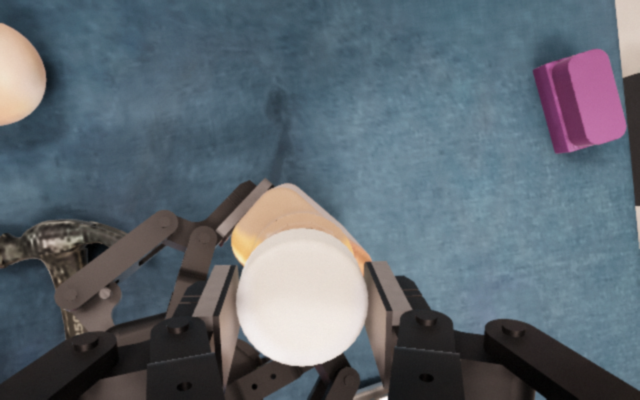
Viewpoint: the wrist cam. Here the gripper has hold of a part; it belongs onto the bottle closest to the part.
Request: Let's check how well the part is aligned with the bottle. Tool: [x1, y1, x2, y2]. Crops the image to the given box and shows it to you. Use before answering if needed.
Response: [180, 170, 390, 380]
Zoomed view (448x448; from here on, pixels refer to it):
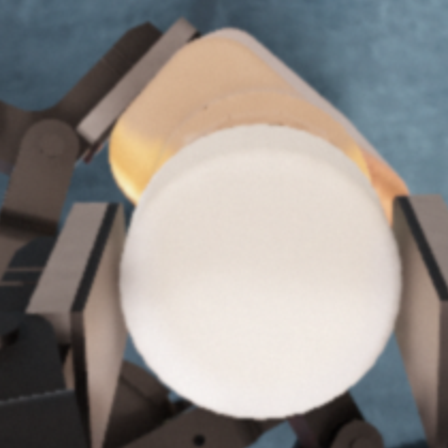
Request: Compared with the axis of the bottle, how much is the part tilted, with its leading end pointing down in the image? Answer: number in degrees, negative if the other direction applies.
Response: -9
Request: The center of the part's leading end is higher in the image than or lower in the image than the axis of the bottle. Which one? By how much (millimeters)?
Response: 2 mm lower
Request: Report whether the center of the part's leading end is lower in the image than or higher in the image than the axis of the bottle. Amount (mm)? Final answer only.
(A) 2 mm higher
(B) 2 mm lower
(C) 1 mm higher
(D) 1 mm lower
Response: B
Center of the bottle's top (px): (263, 214)
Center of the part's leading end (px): (260, 250)
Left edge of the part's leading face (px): (127, 252)
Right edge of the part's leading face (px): (391, 249)
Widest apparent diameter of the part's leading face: 262 px
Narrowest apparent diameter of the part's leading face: 247 px
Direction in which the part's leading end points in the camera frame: [-0.05, -0.19, 0.98]
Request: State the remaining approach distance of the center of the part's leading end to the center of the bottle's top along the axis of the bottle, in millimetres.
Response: Hard to tell when looking along the axis: about 13 to 32 mm. A side view would help.
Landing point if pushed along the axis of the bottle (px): (259, 225)
